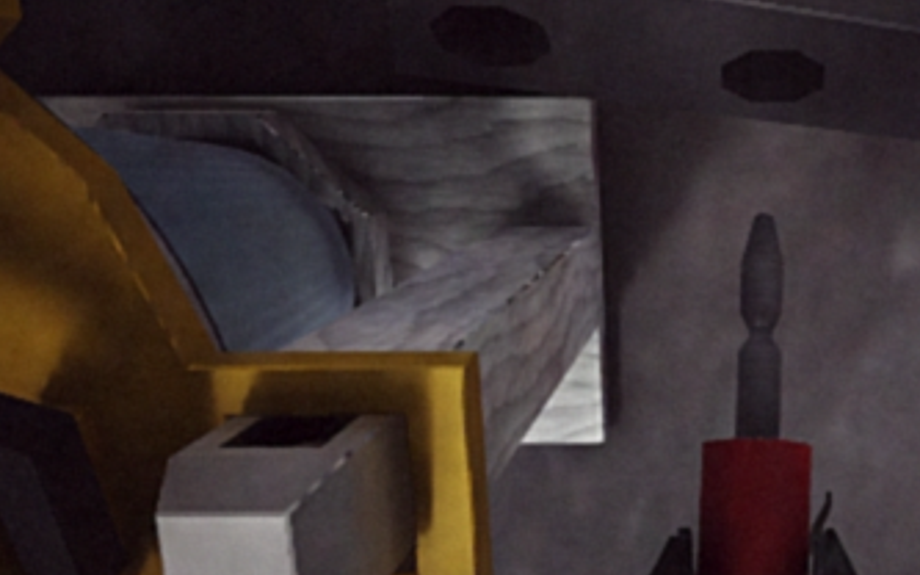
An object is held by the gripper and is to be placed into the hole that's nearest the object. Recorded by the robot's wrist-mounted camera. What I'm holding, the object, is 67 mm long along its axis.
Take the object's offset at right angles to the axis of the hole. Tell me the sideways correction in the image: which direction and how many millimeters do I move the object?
Right, 1.4 mm
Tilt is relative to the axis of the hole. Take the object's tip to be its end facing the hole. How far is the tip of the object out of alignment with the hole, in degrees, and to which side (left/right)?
2 degrees, right
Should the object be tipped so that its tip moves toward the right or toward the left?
Its tip should move toward the left.
